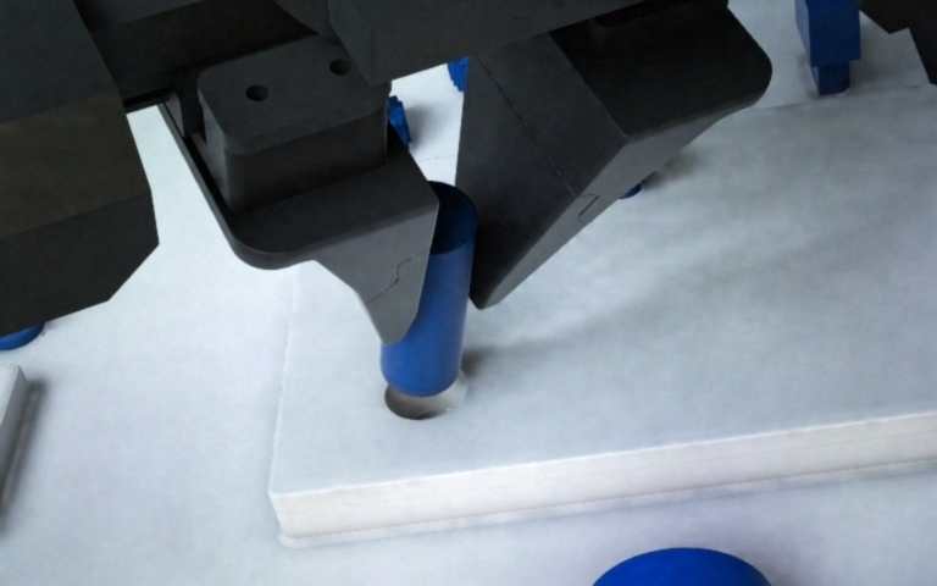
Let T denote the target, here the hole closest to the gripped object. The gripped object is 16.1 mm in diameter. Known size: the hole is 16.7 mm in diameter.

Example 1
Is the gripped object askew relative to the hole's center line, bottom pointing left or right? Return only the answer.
left

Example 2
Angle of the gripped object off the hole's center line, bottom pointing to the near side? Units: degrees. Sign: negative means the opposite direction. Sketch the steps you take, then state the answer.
If it were straight, the gripped object would be seen about 49° from end-on
It's seen about 31° from end-on
Its top leans 49 - 31 = 18° to the near side, so its bottom points to the far side
Answer: -18
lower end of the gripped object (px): (420, 363)
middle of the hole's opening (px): (426, 389)
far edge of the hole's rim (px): (418, 362)
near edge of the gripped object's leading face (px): (427, 398)
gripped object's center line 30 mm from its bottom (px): (426, 278)
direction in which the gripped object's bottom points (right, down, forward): [-0.06, 0.56, 0.83]
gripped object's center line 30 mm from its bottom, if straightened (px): (388, 246)
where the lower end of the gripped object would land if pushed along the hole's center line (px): (427, 389)
